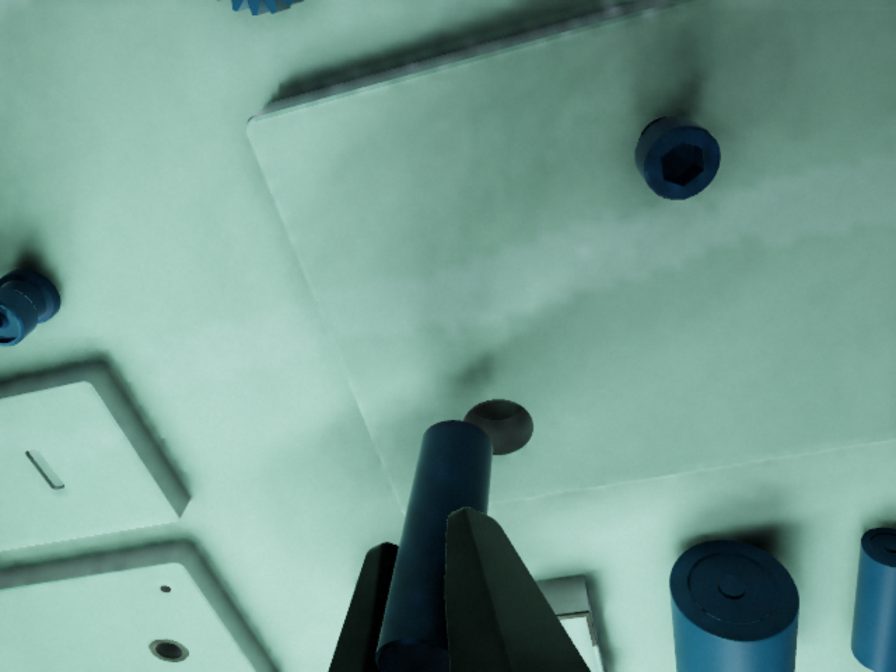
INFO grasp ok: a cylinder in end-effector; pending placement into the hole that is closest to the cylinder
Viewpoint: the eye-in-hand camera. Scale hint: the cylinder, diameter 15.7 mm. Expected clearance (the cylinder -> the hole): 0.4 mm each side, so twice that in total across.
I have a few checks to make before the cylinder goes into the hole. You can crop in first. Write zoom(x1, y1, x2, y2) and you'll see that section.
zoom(220, 172, 720, 672)
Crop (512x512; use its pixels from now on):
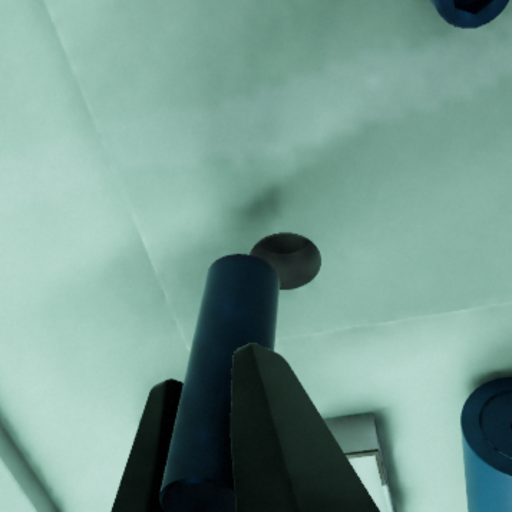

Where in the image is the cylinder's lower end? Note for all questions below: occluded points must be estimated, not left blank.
(243,279)

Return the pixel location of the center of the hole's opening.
(284,262)

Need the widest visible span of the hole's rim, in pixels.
73

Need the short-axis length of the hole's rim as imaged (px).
56

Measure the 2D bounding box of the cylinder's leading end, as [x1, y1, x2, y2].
[206, 252, 280, 305]

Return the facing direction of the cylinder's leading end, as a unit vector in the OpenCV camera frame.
[0.12, -0.58, 0.81]

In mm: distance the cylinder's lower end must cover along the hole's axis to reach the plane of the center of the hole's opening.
13 mm

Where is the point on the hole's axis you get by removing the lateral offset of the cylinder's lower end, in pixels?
(286,299)

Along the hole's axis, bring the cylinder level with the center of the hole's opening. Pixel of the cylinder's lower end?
(244,243)

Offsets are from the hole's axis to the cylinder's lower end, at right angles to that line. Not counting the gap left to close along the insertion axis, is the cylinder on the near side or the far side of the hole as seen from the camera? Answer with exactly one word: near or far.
near

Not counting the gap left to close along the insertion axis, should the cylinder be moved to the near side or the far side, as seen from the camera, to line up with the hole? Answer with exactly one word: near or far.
far

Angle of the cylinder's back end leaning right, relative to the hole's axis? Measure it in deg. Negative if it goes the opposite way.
-5

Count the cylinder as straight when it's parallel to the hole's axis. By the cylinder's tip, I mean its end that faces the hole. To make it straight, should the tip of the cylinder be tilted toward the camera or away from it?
The tip should be tilted 5° away from the camera.

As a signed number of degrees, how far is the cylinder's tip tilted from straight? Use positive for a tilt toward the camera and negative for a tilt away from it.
+5°

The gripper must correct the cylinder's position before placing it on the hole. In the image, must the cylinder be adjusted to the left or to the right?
To the right

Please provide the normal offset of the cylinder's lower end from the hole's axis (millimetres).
11
